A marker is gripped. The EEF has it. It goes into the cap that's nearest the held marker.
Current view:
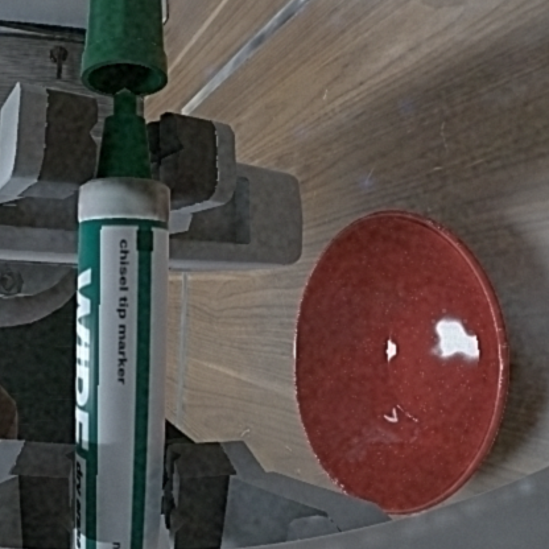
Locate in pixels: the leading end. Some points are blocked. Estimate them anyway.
[125, 87]

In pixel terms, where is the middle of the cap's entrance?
[124, 80]

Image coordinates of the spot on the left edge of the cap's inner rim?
[87, 80]

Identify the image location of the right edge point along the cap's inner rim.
[161, 81]

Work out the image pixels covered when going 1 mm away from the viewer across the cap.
2.2

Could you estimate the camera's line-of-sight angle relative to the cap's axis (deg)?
63

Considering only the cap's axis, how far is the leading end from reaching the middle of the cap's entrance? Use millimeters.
2.8 mm

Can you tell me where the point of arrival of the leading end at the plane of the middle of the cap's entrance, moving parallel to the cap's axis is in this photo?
[125, 75]

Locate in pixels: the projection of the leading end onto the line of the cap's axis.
[124, 92]

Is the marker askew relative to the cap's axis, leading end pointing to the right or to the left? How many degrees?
1° left

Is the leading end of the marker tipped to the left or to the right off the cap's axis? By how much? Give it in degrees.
1° left

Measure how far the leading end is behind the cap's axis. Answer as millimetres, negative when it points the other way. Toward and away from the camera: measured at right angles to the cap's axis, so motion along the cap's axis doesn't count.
-2.3

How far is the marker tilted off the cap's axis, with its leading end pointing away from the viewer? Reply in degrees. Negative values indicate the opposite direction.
-1

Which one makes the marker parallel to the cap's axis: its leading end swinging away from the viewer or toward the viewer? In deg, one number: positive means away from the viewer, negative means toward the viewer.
1
